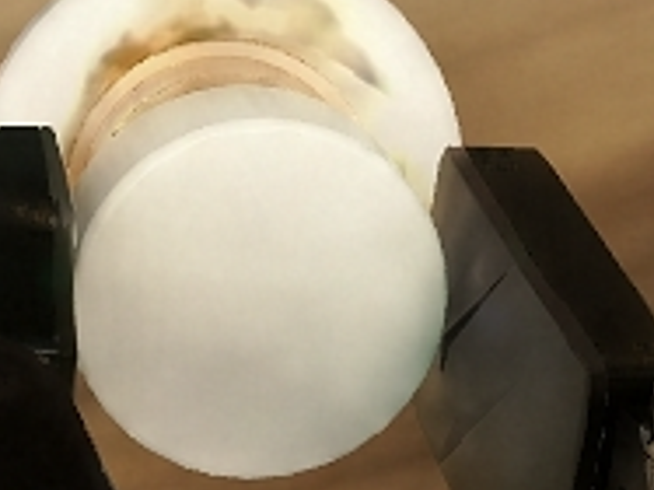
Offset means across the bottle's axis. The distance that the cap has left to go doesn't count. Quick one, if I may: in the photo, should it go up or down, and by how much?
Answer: Up, 3.0 mm
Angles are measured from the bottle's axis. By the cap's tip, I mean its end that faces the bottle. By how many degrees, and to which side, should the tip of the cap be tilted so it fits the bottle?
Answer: 6° to the right
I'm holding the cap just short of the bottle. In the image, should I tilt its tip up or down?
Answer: Down
